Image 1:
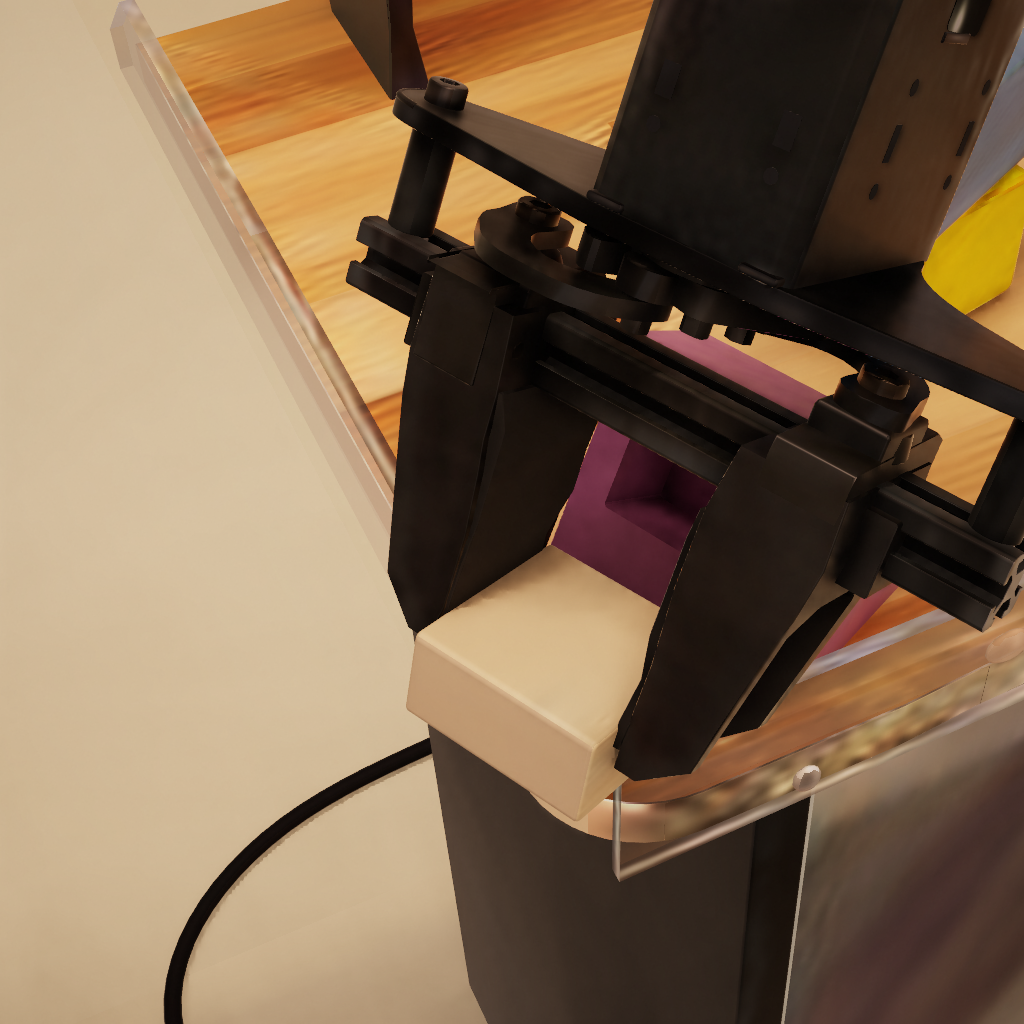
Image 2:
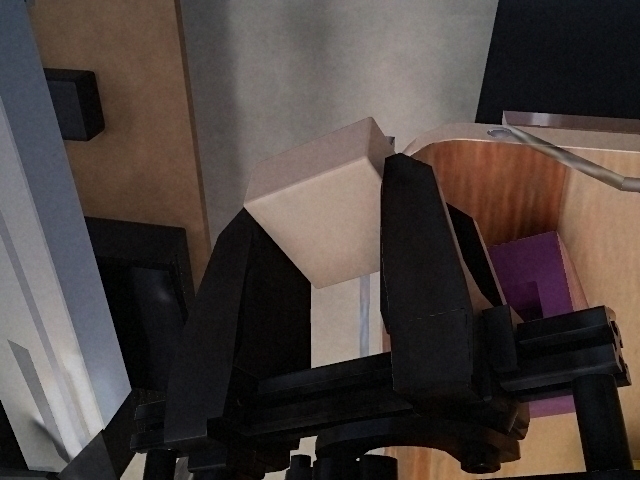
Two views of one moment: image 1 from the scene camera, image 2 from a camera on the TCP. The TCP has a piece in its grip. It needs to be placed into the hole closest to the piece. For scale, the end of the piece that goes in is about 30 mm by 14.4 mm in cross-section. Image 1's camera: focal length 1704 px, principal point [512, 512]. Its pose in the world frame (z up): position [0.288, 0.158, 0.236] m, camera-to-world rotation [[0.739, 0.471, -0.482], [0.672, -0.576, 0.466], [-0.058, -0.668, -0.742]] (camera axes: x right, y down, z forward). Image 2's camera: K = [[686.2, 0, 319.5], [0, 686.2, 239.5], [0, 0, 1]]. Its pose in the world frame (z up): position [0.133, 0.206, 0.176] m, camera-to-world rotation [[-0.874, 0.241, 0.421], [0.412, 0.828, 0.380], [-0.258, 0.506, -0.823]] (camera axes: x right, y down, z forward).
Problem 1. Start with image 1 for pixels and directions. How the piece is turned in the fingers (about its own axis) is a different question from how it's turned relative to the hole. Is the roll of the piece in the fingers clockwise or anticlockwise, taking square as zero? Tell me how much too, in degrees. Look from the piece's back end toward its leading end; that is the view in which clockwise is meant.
0.9° anticlockwise

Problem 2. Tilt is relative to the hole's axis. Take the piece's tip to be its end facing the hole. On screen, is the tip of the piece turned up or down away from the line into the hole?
up

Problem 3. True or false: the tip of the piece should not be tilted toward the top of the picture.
True

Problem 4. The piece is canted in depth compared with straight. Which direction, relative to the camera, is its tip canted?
Toward the camera

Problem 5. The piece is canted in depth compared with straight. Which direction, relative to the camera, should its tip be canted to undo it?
Away from the camera

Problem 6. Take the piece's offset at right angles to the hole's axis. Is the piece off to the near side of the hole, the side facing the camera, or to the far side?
near

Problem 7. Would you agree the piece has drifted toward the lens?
Yes
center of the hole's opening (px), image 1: [692, 508]
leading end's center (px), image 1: [625, 627]
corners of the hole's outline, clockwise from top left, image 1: [635, 425], [787, 511], [751, 594], [603, 505]
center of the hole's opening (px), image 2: [481, 320]
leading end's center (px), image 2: [375, 252]
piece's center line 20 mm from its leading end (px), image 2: [331, 195]
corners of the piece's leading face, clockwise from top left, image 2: [324, 247], [434, 211], [434, 257], [316, 291]
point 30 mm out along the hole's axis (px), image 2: [441, 280]
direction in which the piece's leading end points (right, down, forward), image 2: [0.52, 0.62, 0.58]
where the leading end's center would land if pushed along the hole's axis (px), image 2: [428, 299]
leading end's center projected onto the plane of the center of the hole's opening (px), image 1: [739, 596]
